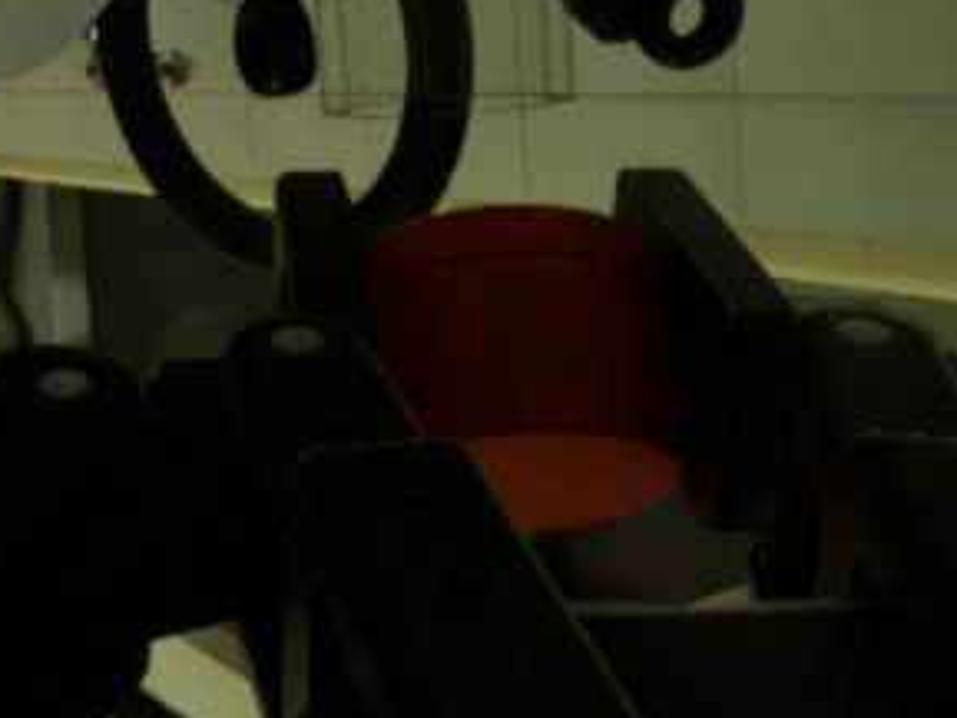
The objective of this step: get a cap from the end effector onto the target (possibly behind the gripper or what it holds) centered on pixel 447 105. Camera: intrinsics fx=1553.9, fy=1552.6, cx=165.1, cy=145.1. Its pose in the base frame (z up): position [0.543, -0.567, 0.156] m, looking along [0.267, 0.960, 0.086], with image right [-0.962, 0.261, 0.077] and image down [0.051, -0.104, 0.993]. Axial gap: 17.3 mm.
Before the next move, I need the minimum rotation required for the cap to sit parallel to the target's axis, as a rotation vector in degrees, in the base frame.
[-35, 6, 0]
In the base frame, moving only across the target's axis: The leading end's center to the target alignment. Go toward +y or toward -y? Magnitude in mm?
Can't tell exactly from this view: somewhere between 0.0 mm and 13.0 mm +y. A closer look or another angle would help.
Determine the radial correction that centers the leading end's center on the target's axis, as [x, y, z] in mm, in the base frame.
[3.9, 4.3, 0.0]
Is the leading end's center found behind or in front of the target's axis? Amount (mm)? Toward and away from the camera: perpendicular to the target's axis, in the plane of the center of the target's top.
Hard to tell from this view: probably between 20.0 mm in front and 0.0 mm. I'd look again from closer, or from another side.
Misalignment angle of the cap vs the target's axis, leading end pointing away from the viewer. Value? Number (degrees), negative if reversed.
+35
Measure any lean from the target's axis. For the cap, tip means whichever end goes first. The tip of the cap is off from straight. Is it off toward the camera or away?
away
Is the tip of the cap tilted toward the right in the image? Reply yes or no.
no
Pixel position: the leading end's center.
(492, 274)
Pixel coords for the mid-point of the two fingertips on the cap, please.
(472, 252)
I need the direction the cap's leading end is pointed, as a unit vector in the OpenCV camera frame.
[-0.01, -0.86, 0.51]
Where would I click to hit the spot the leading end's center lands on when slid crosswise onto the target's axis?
(457, 267)
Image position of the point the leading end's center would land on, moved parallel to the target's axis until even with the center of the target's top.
(482, 106)
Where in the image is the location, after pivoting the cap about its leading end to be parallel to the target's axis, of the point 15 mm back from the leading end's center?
(501, 417)
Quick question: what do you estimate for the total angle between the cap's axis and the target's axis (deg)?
36
